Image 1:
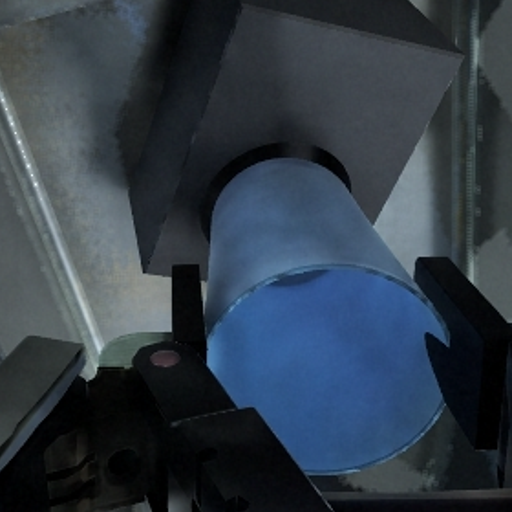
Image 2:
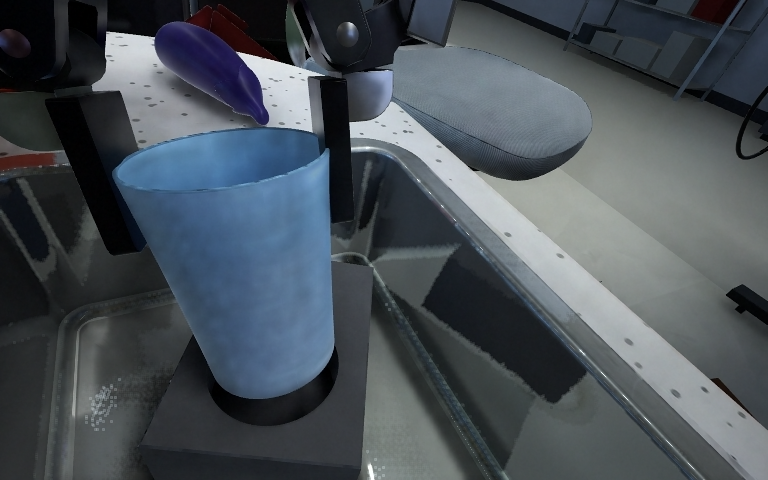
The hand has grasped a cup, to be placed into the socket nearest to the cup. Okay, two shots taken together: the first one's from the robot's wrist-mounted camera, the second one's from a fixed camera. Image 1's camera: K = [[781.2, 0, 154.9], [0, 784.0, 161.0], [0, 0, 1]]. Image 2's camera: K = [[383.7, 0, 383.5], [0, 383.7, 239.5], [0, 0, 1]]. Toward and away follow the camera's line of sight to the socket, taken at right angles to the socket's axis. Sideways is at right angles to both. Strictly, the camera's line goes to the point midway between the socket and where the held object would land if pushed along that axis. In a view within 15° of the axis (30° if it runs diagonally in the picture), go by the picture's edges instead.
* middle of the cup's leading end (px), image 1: x=283, y=222
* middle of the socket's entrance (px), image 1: x=276, y=207
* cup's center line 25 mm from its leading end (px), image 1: x=295, y=268
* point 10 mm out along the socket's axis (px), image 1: x=286, y=229
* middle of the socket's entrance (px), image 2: x=275, y=362
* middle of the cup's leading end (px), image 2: x=275, y=350
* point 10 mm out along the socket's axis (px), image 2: x=275, y=345
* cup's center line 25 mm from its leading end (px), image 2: x=261, y=289
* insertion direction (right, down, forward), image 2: [-0.19, 0.75, 0.63]
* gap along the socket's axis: 7 mm
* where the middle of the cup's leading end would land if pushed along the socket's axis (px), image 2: x=275, y=362
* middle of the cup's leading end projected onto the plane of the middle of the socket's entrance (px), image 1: x=276, y=207

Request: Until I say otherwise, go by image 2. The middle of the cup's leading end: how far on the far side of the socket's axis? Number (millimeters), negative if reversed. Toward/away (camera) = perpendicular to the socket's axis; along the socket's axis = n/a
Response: 0

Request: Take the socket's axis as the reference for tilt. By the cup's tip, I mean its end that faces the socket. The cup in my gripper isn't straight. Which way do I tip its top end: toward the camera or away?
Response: Toward the camera.

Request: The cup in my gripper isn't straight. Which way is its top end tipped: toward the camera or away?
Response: Away from the camera.

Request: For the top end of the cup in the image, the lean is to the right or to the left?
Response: left

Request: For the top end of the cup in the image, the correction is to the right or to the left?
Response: right
